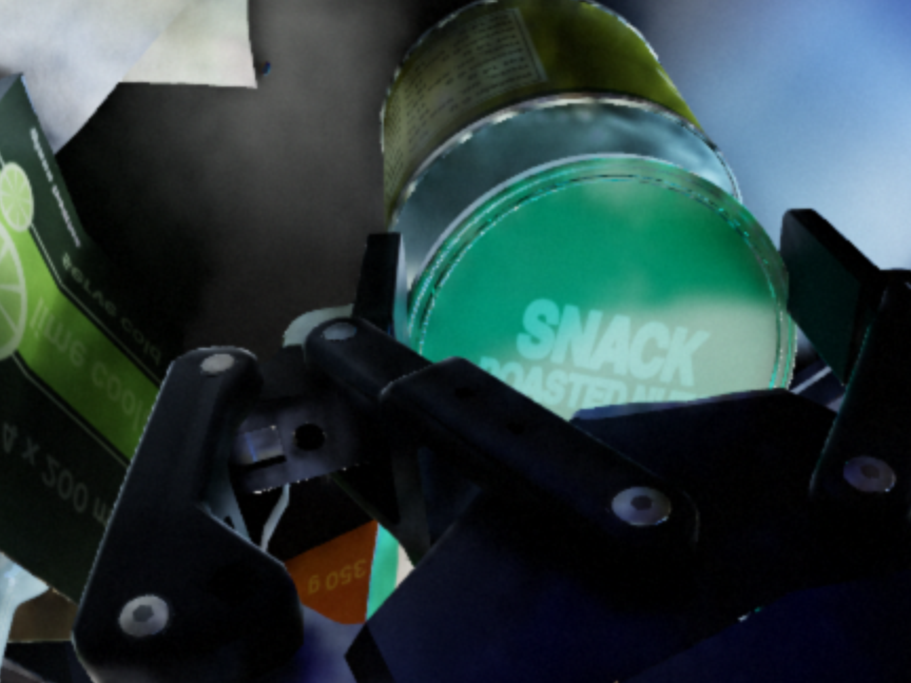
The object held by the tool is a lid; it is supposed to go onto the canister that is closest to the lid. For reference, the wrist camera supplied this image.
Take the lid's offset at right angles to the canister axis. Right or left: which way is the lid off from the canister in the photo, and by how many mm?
Right, 0.7 mm
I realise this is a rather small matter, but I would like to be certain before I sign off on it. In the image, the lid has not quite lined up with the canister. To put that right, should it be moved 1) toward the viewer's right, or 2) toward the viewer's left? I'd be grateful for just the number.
2
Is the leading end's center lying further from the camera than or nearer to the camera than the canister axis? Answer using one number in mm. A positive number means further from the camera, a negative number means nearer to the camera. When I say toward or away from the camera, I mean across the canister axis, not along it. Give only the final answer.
6.4
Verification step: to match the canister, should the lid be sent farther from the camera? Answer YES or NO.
NO
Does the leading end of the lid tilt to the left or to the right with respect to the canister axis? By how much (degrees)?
7° left
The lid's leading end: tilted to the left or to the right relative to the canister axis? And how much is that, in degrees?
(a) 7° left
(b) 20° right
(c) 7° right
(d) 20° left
a
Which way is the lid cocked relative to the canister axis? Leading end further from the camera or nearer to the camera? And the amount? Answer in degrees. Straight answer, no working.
24° further
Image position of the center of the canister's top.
(570, 262)
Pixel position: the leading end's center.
(602, 357)
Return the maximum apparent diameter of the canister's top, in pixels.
369
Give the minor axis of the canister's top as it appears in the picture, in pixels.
276
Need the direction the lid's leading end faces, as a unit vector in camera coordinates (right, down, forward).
[-0.10, -0.28, 0.96]
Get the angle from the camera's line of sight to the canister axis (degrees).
42
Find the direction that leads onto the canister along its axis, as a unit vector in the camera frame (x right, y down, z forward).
[-0.12, -0.66, 0.74]
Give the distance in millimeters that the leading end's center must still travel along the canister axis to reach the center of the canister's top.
24.9 mm
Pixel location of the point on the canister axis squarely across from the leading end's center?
(593, 339)
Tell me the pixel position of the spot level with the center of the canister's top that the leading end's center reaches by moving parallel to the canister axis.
(579, 280)
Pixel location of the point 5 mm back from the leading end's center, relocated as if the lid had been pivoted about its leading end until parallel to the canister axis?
(607, 375)
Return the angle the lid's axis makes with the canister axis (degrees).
25
